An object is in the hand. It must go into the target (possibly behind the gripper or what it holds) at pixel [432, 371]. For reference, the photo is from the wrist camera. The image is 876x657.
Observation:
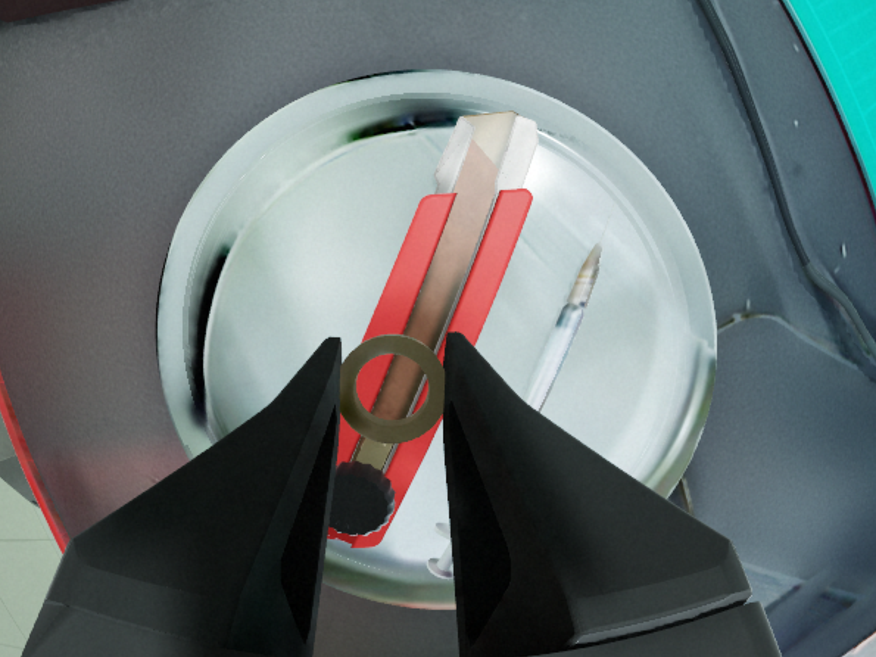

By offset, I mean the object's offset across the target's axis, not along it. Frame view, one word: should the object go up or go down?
down

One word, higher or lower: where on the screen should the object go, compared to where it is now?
lower

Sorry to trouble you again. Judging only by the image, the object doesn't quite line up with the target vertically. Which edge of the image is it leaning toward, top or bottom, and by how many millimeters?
Top, 0.8 mm

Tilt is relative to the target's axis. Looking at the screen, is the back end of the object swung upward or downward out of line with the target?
upward

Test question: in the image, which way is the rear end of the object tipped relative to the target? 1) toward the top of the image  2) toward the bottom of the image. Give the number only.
1

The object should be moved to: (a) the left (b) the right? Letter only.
b

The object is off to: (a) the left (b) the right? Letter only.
a

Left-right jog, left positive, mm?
-8.6 mm
